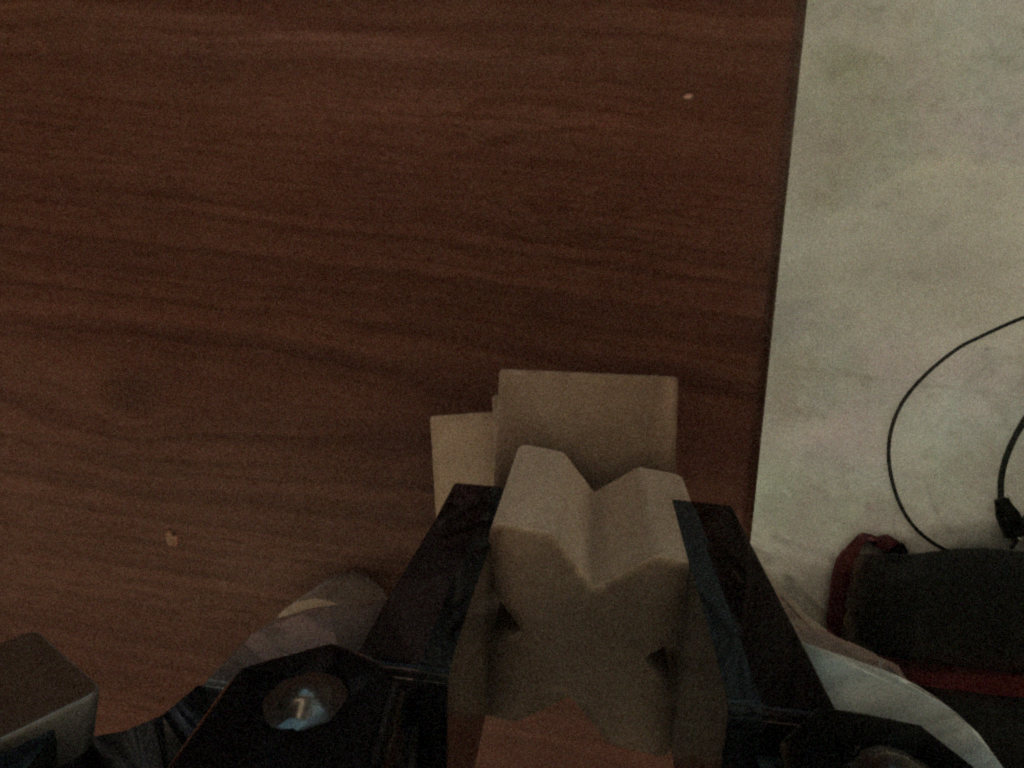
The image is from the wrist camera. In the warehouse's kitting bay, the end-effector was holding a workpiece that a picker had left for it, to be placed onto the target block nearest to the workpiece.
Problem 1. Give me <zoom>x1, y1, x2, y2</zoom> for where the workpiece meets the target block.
<zoom>290, 180, 830, 720</zoom>
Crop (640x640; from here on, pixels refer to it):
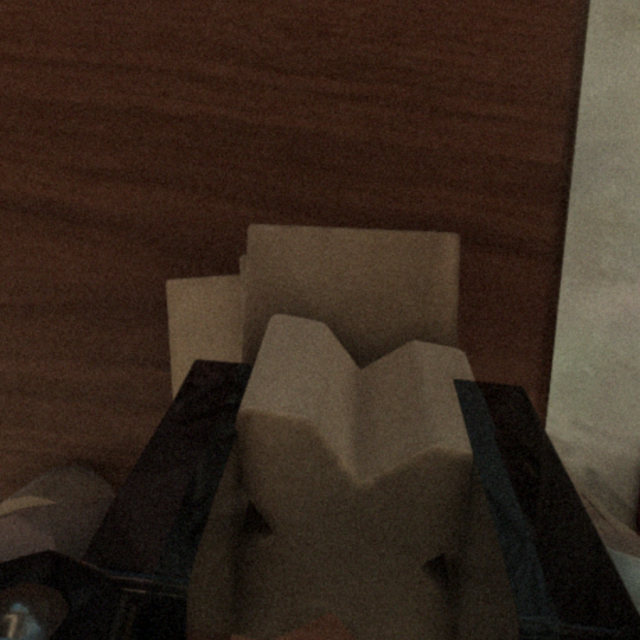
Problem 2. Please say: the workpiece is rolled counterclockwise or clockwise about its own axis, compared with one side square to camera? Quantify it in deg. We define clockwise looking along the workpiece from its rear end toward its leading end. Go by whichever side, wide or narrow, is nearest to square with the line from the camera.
clockwise, 9°
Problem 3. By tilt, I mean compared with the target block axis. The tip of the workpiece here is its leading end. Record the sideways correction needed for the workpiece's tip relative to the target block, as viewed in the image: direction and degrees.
Left, 4°
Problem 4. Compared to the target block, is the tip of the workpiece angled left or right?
Right.
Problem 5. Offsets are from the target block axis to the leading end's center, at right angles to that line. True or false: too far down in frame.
True
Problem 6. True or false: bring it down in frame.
False
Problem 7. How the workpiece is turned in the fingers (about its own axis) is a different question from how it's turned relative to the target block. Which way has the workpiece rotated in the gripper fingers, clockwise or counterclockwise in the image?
Clockwise
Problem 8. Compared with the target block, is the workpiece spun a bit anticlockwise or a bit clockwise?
clockwise
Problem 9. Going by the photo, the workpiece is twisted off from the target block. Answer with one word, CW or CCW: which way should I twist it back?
CCW
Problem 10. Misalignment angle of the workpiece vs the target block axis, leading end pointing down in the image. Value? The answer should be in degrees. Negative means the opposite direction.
-17
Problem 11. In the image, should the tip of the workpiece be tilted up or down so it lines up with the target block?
down
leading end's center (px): (349,419)
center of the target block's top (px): (349,333)
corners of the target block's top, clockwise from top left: (246,222), (462,231), (455,448), (236,434)
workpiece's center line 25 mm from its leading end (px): (346,550)
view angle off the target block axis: 5°
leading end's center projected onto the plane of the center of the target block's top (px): (346,408)
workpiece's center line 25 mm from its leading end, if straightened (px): (365,472)
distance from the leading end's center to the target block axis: 10.0 mm
